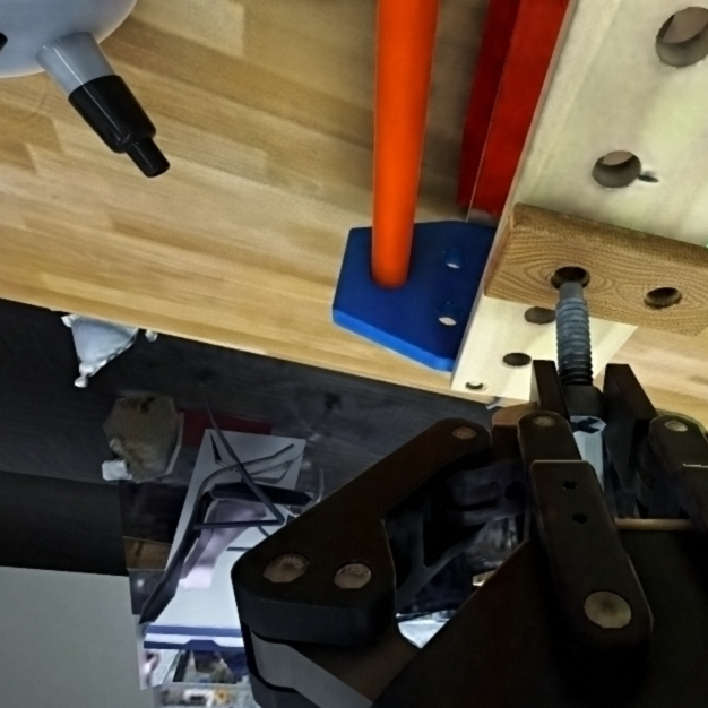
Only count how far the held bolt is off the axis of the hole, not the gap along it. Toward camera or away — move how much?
2.3 mm toward the camera.
